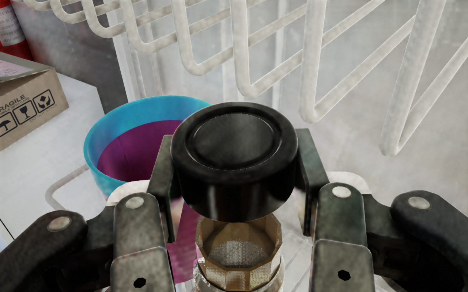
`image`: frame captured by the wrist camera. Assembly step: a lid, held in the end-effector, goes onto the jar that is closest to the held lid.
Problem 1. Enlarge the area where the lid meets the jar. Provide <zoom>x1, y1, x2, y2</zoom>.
<zoom>70, 32, 330, 292</zoom>
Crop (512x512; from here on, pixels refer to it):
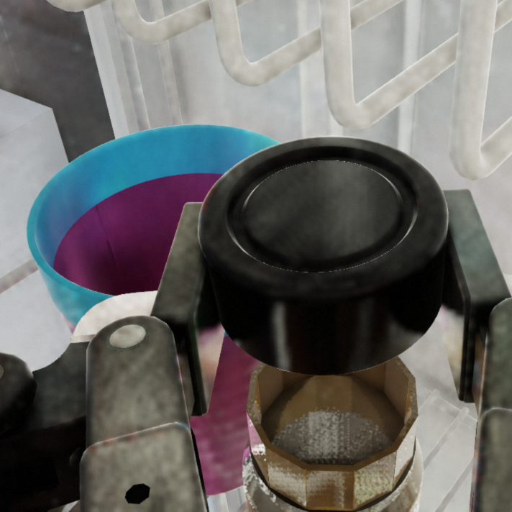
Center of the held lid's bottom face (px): (328, 282)
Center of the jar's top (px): (331, 393)
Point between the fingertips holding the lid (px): (326, 232)
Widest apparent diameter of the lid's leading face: 230 px
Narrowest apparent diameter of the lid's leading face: 166 px
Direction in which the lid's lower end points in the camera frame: [0.07, 0.74, 0.67]
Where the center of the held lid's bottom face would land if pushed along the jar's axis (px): (328, 387)
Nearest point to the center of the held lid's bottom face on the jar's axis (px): (331, 289)
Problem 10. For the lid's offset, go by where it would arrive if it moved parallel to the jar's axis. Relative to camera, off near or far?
Far
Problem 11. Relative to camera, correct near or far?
Near
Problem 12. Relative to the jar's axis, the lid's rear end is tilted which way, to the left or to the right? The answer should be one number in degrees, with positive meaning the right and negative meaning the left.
-3
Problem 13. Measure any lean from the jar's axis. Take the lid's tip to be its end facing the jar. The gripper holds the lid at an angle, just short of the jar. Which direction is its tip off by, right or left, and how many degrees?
Right, 3 degrees
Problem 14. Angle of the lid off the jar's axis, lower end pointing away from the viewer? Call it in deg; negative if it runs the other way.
2
